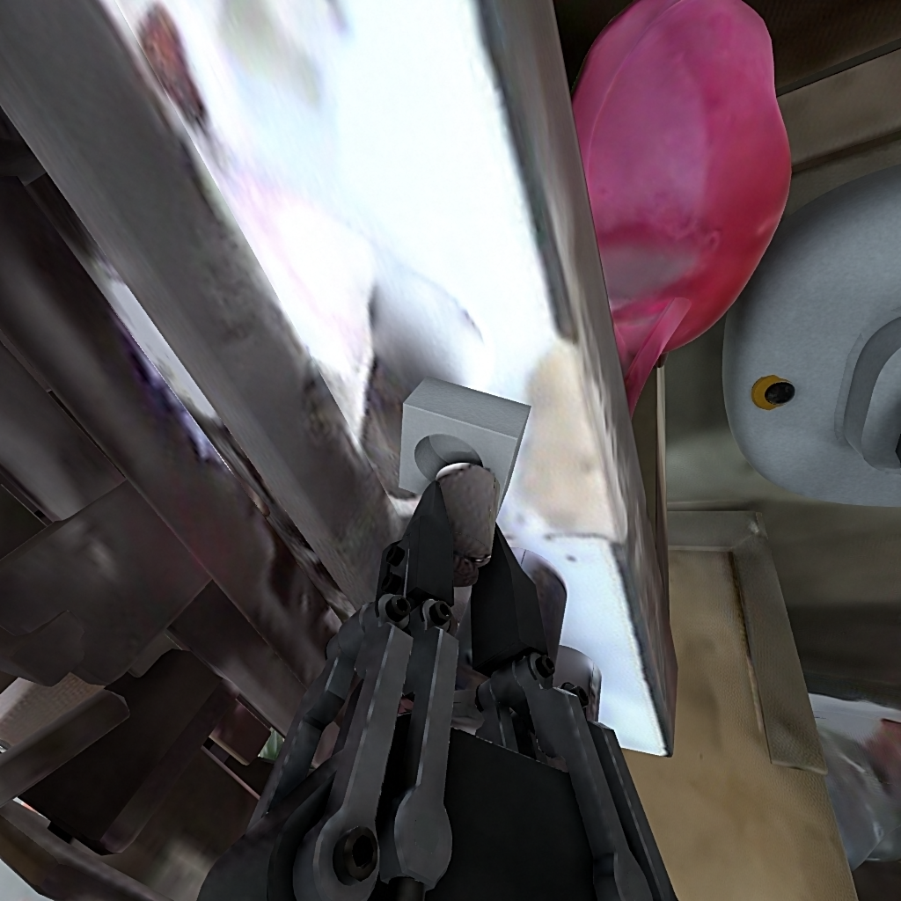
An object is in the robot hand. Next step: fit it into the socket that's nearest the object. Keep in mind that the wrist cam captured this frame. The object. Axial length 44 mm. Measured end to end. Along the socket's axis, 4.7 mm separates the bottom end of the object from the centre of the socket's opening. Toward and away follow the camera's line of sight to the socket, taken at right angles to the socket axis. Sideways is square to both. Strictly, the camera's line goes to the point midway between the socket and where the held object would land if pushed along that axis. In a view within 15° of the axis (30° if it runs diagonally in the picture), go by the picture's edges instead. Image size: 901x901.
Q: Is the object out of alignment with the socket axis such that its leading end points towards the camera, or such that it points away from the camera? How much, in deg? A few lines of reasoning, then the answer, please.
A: Leading end at [468, 479]
30 mm back along its center line: [455, 543]
If it were straight, that would be at [443, 531]
The difference has a component of 6.2 px away from the camera
At about 1.75 px/mm, that's 6.2 / 1.75 = 3.5 mm
Its rear end leans asin(3.5 / 30) = 7° that way, so its leading end points towards the camera
Answer: towards, 7°

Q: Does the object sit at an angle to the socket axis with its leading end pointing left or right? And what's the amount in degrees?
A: left, 12°
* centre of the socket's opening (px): [448, 463]
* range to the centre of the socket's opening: 18.4 cm
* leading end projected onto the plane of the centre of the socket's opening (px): [472, 472]
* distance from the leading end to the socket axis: 10.9 mm
